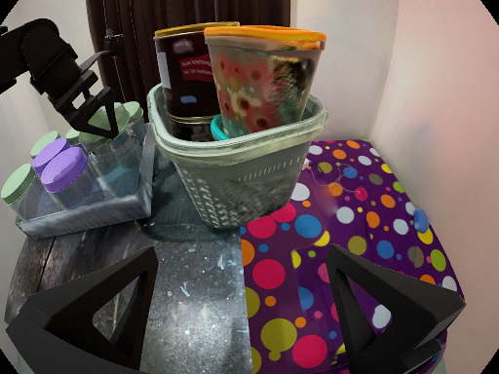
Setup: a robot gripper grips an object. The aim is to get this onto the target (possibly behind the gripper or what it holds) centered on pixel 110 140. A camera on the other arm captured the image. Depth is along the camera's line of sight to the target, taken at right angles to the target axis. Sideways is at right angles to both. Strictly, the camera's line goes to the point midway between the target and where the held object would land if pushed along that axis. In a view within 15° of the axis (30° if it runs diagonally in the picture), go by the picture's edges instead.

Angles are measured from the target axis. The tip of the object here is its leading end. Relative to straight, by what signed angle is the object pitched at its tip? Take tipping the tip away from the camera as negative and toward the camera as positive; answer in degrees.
-6°
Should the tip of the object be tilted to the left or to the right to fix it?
The tip should be tilted to the left.
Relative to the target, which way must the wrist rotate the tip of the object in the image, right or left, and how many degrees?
Left, 12 degrees
